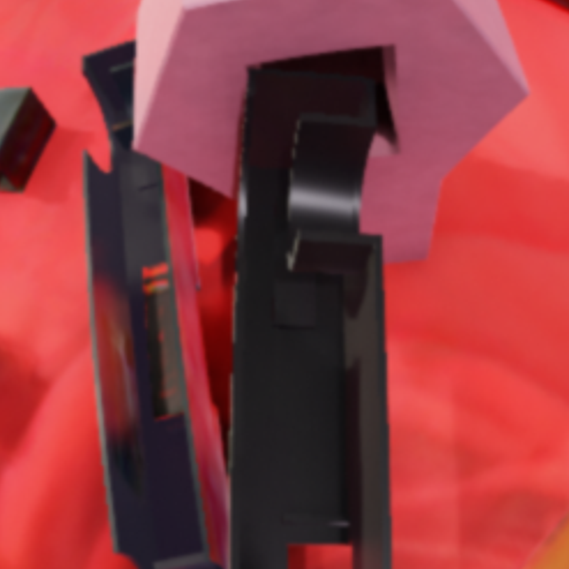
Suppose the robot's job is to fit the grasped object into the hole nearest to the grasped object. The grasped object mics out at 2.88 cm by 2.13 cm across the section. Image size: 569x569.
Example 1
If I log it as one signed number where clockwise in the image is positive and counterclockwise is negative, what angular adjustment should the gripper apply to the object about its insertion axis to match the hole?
-14.5°
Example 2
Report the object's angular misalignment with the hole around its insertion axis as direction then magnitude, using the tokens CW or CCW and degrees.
CW 14.5
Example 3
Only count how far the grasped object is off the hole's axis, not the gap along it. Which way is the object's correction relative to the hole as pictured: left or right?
Right
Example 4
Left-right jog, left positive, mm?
-5.4 mm
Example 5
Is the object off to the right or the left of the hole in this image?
The left
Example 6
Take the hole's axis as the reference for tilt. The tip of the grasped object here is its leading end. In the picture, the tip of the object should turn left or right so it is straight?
left
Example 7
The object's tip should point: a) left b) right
a
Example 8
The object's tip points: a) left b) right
b
